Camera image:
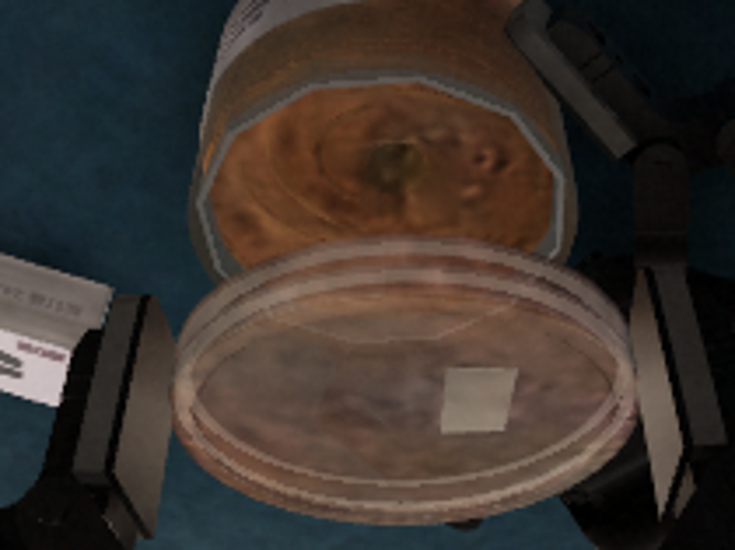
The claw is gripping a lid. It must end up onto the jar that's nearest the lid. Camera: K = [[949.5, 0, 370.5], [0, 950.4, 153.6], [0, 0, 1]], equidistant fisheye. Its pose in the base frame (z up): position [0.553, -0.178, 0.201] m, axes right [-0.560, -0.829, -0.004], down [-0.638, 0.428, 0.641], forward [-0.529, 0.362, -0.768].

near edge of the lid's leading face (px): (404, 232)
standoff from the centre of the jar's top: 37 mm
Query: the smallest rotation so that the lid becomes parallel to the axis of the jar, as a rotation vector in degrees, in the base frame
[3, 4, 0]
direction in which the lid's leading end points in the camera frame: [0.01, -0.70, 0.71]
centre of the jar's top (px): (382, 227)
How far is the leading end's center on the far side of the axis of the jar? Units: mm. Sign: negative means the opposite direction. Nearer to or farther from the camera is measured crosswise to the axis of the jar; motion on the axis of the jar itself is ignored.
5
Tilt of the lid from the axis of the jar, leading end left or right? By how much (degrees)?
0°
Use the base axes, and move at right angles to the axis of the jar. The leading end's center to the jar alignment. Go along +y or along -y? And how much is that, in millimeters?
+y, 1 mm
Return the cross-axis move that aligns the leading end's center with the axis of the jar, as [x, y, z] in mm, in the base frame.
[6.3, 0.6, 0.0]
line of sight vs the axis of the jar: 44°
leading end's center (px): (404, 381)
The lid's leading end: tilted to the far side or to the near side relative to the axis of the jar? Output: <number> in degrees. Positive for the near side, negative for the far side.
5
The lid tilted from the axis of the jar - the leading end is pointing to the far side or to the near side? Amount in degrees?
near side, 5°
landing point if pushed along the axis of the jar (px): (401, 244)
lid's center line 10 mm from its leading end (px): (405, 427)
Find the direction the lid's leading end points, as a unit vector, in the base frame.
[0.07, -0.05, -1.00]
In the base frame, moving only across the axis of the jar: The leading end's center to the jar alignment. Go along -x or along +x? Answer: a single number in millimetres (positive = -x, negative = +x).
-6
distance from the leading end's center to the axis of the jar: 6 mm
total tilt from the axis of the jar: 5°
